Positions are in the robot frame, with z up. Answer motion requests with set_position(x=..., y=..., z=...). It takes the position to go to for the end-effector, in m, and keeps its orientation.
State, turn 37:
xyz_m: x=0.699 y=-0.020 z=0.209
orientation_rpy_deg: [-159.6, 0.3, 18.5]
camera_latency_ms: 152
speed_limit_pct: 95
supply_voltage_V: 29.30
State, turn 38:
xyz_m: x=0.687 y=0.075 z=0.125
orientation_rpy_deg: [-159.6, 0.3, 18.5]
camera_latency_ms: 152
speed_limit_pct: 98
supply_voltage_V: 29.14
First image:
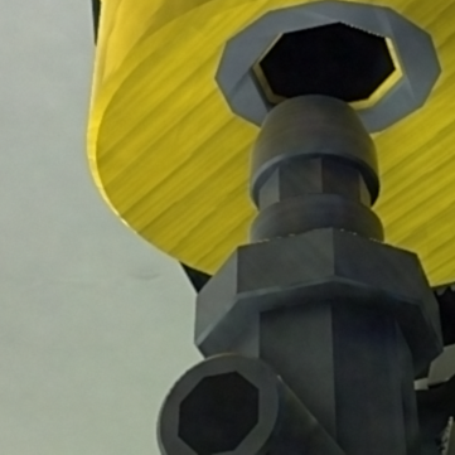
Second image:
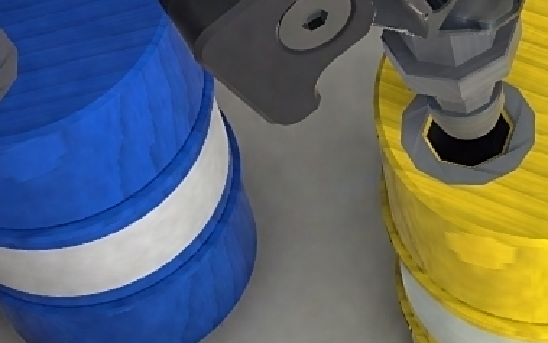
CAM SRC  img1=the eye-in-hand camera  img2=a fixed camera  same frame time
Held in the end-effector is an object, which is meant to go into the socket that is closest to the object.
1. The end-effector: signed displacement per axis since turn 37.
x=-0.012 y=0.095 z=-0.084
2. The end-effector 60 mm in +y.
set_position(x=0.687, y=0.135, z=0.125)
